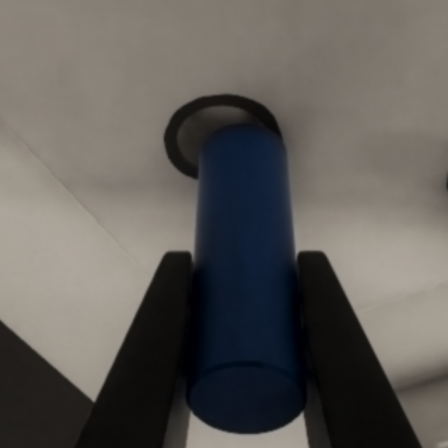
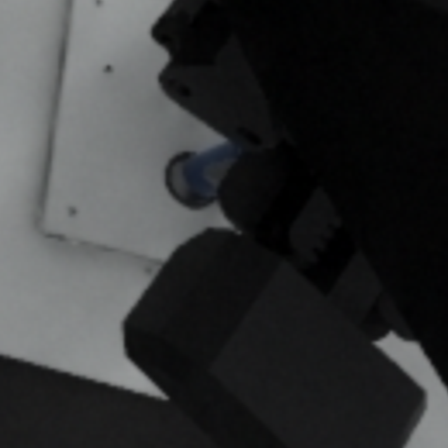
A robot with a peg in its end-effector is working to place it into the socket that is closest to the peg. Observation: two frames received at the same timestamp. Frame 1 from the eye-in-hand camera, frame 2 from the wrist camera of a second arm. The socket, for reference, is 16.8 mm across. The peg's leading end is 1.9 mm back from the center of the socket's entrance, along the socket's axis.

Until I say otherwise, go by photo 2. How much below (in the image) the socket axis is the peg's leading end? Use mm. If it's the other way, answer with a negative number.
-0.4
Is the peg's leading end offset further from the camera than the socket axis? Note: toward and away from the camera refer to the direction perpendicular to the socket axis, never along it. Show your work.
Photo 2: leading end at [203, 175], socket at [192, 180]
Photo 1: leading end at [243, 155], socket at [222, 142]
Let g be the gap along the axis, d the offset away from photo 2's camera, and s the offset downward in photo 2
s ≈ -0.4 mm
In photo 2 it looks 4.6 mm out along the axis: 0.39 g + 0.92 d = 4.6
In photo 1 it looks 2.3 mm out along the axis: 0.65 g + 0.33 d + 0.69 s = 2.3
Solving: g = 1.8 mm, d = 4.2 mm
Answer: yes
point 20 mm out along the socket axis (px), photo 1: [219, 220]
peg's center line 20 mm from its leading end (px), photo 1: [244, 235]
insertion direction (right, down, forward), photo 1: [0.05, -0.58, 0.81]
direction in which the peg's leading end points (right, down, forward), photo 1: [0.04, -0.56, 0.82]
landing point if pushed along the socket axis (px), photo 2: [201, 176]
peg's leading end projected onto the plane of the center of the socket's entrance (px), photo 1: [243, 148]
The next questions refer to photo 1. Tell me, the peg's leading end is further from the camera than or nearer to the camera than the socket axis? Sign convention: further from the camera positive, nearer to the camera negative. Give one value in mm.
1.5
